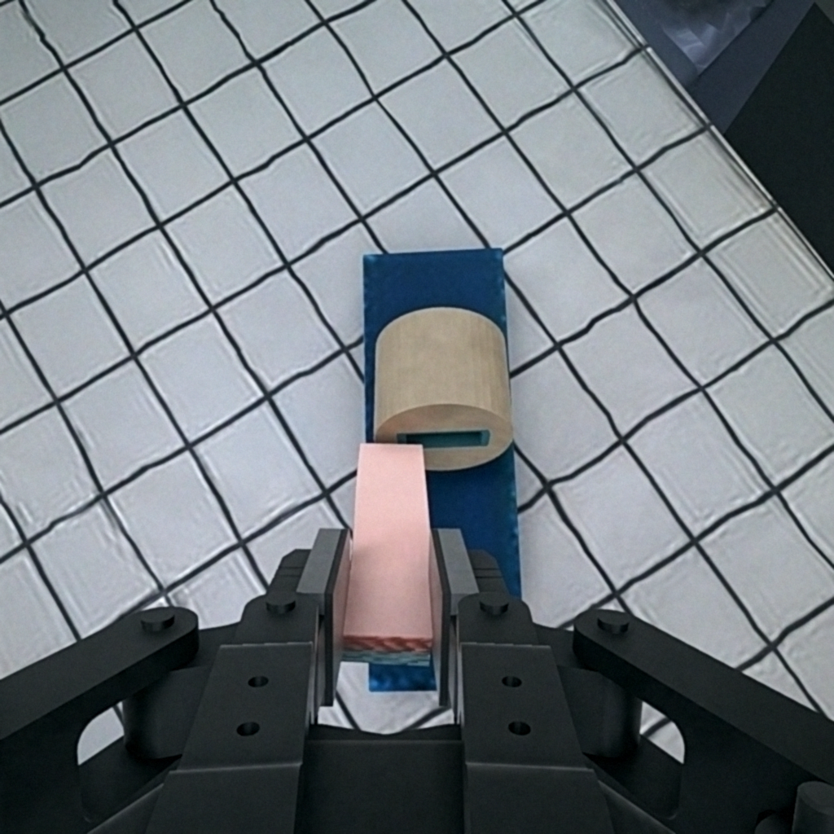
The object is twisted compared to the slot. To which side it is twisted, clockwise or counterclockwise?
Clockwise
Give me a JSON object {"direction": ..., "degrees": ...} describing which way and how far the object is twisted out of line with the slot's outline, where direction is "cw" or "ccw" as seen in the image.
{"direction": "cw", "degrees": 6}
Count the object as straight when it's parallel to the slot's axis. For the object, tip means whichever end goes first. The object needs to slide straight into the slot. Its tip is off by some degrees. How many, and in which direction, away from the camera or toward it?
27 degrees, away from the camera.
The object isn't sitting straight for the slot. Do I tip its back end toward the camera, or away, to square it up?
Away
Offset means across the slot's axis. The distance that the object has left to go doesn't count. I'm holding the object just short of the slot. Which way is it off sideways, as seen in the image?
Left.
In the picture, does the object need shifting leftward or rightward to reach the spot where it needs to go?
It needs shifting rightward.
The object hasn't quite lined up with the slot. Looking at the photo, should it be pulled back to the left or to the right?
It should be pulled back to the right.
